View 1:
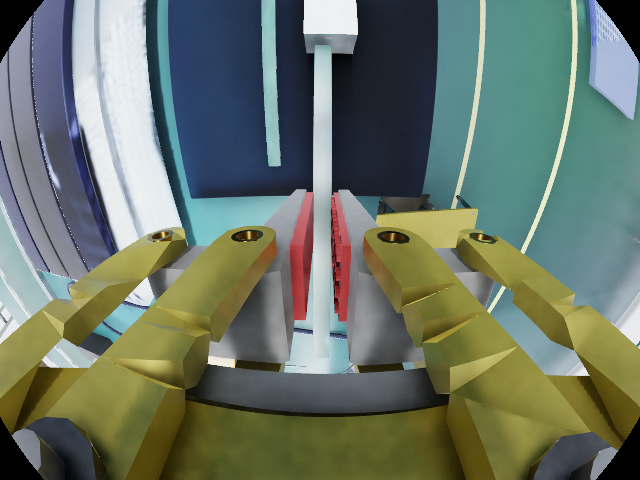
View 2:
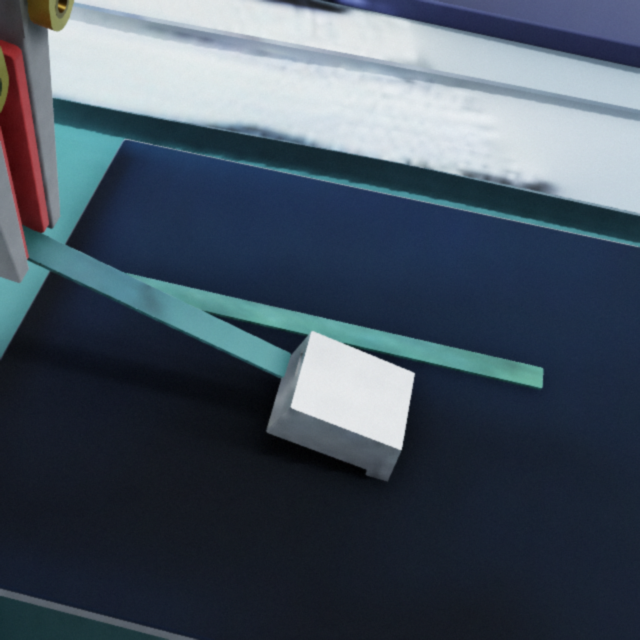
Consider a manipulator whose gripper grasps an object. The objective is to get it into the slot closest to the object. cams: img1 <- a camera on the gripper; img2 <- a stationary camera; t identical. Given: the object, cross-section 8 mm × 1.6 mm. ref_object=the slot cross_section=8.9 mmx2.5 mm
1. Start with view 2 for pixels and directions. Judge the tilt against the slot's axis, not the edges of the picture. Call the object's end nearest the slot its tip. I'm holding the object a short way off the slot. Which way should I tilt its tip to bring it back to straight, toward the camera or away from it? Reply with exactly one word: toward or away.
toward
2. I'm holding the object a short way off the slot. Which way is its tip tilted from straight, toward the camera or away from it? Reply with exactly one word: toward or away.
away
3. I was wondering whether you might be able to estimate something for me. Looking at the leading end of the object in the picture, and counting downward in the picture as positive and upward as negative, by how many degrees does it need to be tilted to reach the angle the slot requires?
-3.7°
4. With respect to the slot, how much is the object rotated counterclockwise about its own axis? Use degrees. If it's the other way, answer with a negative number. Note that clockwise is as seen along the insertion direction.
-1.6
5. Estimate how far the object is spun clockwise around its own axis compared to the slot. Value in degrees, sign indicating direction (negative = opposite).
1.6
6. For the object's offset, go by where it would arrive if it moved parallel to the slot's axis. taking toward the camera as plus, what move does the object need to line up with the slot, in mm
+4.4 mm
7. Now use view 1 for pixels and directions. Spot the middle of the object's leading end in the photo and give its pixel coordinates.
(322, 45)
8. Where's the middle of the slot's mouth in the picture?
(323, 37)
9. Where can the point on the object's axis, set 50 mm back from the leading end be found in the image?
(322, 139)
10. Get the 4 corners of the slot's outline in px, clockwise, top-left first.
(313, 36), (333, 36), (333, 39), (314, 39)
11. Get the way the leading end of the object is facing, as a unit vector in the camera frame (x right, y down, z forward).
[0.01, -0.99, -0.14]
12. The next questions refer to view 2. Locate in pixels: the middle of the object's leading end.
(286, 366)
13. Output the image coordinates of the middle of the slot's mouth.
(298, 363)
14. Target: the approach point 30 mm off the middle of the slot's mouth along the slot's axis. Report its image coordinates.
(198, 323)
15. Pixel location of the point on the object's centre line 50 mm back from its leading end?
(123, 288)
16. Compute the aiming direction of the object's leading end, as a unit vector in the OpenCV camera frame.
[0.85, 0.43, 0.30]
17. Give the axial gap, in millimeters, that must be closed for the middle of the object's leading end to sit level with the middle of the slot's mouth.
2.1 mm
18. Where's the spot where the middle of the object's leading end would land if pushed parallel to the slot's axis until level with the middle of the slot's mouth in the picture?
(293, 369)
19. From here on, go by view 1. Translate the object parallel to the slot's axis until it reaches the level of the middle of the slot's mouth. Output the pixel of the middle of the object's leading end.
(322, 42)
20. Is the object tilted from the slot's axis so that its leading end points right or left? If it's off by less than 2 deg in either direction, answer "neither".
neither
